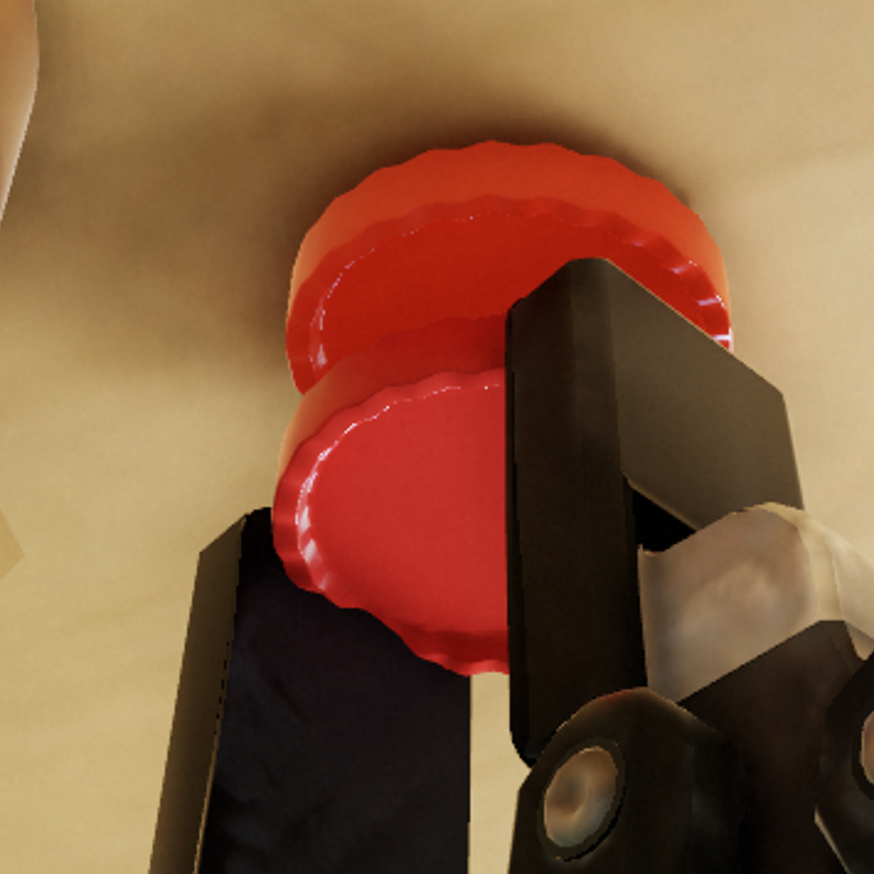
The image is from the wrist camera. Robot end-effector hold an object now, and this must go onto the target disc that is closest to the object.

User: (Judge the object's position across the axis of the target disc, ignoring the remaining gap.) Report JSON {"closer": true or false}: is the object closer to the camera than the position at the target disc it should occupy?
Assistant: {"closer": false}
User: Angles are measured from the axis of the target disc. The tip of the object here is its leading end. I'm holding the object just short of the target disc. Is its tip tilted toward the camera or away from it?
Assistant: Away from the camera.
